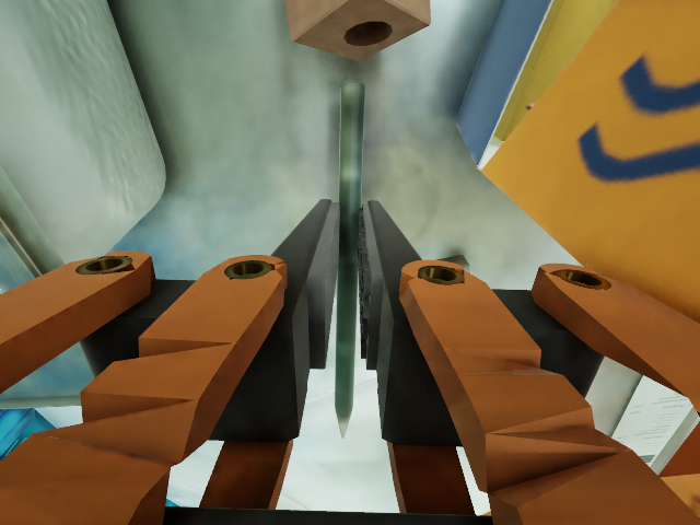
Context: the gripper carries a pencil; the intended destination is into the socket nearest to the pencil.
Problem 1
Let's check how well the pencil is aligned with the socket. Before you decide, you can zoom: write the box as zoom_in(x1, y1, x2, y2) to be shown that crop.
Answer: zoom_in(260, 0, 510, 250)
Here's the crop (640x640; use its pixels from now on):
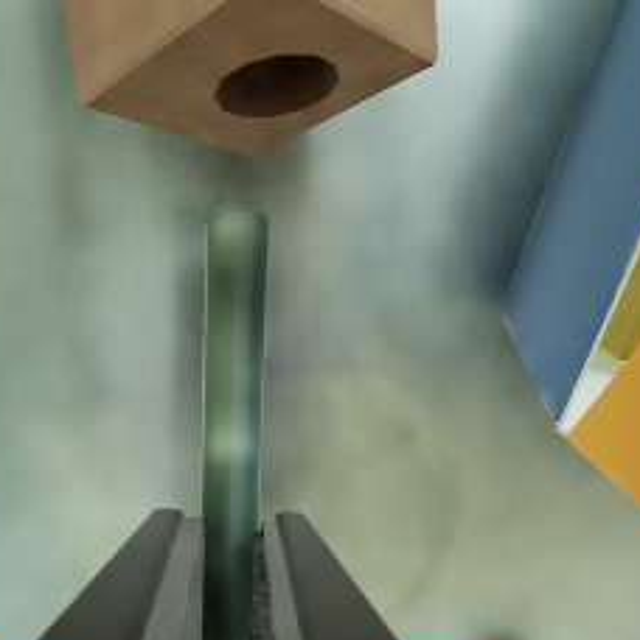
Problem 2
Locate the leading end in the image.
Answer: (238, 214)
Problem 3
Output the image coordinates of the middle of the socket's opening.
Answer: (276, 88)
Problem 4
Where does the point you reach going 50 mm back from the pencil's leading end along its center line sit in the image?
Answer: (227, 593)
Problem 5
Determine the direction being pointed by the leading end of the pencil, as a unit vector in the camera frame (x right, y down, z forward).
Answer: [0.03, -0.97, -0.23]
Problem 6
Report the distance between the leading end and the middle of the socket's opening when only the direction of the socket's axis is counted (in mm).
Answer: 6 mm
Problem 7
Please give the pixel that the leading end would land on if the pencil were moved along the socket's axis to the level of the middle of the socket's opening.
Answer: (233, 166)
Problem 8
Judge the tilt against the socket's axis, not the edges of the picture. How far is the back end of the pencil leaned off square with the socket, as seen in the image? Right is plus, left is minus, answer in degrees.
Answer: -8°
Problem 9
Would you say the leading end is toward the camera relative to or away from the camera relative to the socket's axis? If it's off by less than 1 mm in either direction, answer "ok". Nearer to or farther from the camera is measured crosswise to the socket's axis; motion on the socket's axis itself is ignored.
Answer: away
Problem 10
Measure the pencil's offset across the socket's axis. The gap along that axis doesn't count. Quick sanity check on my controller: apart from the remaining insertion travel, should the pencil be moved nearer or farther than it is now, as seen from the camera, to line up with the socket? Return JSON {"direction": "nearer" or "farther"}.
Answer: {"direction": "nearer"}
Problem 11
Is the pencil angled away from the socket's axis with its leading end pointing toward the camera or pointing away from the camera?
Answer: away
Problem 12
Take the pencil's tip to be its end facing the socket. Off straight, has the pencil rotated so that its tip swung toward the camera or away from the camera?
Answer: Away from the camera
